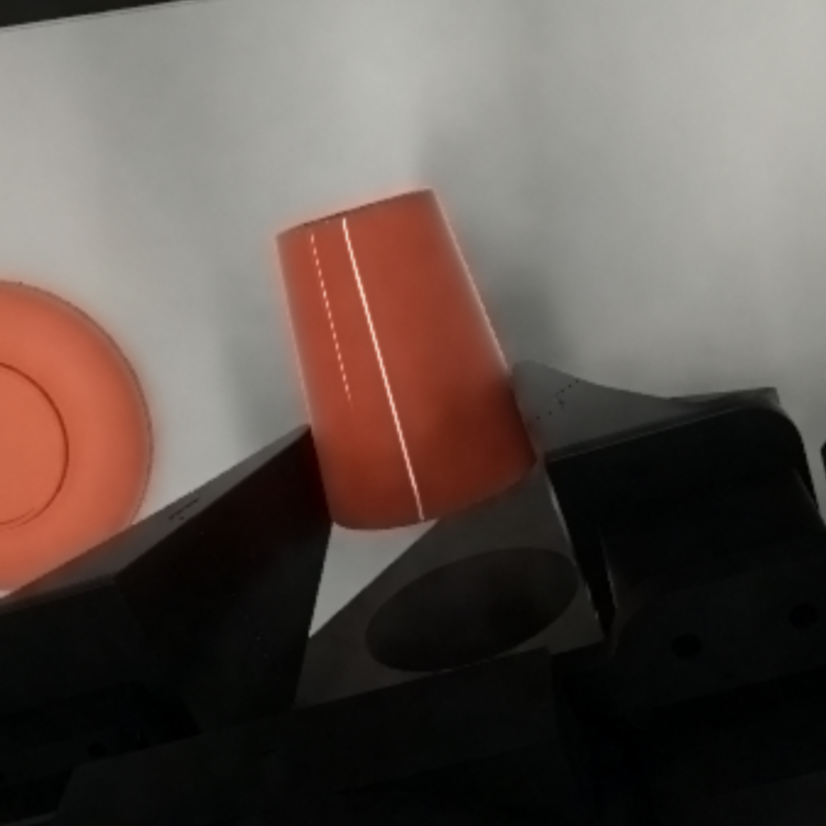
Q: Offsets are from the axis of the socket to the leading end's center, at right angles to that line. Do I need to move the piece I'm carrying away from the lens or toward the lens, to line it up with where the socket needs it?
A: I need to move it toward the lens.
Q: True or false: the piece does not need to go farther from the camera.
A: True
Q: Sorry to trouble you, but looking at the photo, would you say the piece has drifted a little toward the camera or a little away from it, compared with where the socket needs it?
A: away
